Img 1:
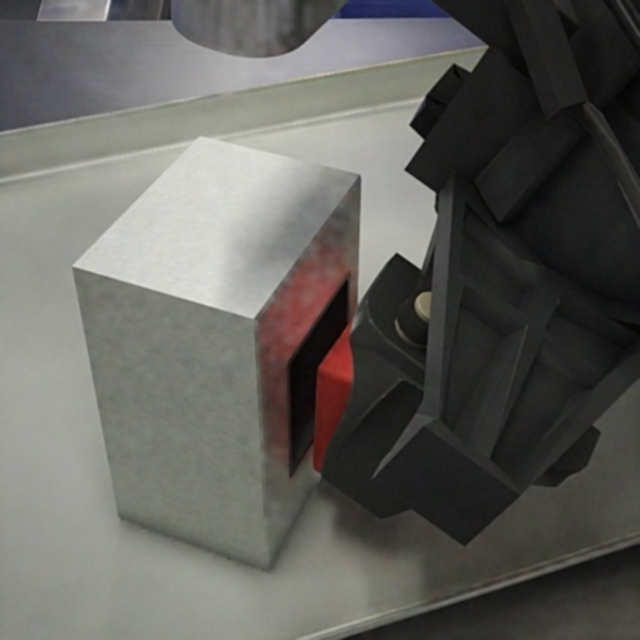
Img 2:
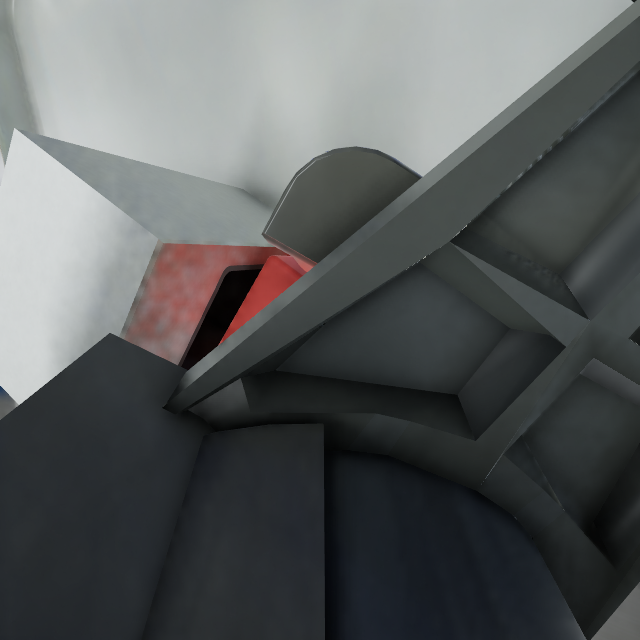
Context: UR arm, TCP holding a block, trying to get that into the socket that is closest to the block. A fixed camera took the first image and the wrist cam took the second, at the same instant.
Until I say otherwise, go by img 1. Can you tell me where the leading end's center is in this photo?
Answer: (340, 380)

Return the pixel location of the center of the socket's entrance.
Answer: (320, 374)

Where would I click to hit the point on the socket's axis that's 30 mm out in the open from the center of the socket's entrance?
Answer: (428, 407)

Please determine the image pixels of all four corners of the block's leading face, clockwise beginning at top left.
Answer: (370, 289), (362, 391), (310, 472), (315, 367)

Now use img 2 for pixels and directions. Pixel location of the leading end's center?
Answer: (269, 300)

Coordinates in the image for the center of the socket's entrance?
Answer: (239, 317)

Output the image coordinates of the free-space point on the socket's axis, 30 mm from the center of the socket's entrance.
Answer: (313, 375)

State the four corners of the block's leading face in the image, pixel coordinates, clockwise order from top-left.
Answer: (268, 252), (318, 255), (269, 334), (210, 355)

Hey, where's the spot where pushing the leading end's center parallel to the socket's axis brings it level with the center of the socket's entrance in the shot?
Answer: (262, 295)

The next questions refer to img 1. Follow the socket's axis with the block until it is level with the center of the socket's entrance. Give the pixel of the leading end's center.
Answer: (331, 377)

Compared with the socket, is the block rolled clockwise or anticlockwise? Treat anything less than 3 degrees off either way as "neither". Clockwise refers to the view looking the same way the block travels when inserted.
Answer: neither

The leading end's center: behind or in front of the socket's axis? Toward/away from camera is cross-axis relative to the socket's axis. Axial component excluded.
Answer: Behind

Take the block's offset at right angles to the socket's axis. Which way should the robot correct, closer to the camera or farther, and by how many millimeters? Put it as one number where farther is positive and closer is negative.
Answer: -10.7 mm

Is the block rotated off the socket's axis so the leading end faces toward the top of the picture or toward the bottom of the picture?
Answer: Up
